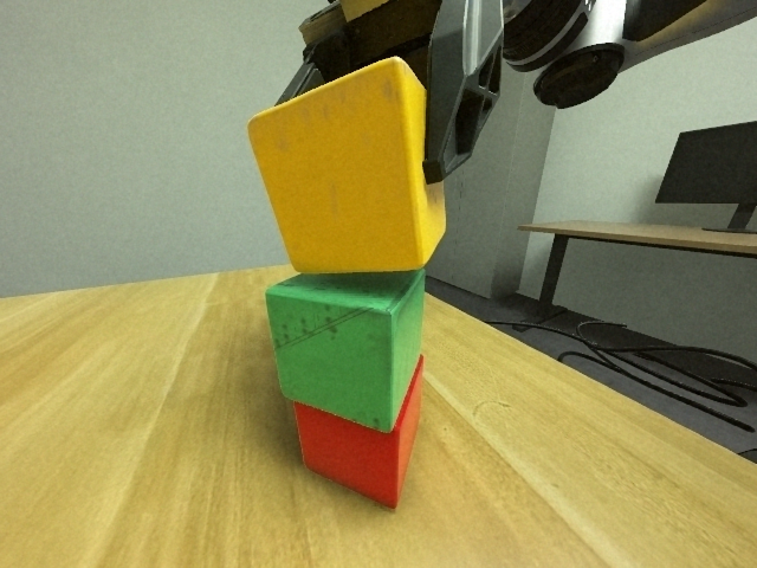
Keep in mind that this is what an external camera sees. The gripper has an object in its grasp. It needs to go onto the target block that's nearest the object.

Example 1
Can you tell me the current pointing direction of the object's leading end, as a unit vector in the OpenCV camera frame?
[0.18, 0.91, 0.38]
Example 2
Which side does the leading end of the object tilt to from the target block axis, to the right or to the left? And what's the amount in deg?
10° right
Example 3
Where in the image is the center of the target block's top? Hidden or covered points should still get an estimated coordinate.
[354, 276]
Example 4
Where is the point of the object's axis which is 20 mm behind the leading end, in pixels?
[366, 188]
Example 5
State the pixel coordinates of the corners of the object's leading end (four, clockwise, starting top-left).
[292, 275], [353, 240], [447, 231], [424, 272]
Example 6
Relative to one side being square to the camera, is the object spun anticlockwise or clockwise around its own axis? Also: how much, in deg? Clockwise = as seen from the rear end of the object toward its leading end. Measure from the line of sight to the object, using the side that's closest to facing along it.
25° clockwise
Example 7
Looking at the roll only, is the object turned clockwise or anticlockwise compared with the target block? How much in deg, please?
1° clockwise
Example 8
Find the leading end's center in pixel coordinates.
[377, 251]
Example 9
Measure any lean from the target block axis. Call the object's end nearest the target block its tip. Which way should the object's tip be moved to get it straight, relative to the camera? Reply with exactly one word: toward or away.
toward
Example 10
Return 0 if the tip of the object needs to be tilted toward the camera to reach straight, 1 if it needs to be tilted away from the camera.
0
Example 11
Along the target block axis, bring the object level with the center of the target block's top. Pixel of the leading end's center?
[378, 272]
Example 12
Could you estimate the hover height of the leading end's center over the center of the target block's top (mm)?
7
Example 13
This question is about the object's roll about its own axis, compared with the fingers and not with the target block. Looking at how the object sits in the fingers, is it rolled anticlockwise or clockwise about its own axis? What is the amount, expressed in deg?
1° anticlockwise
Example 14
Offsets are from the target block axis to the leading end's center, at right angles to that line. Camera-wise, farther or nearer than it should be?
Farther
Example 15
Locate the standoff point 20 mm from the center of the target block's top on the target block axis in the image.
[351, 213]
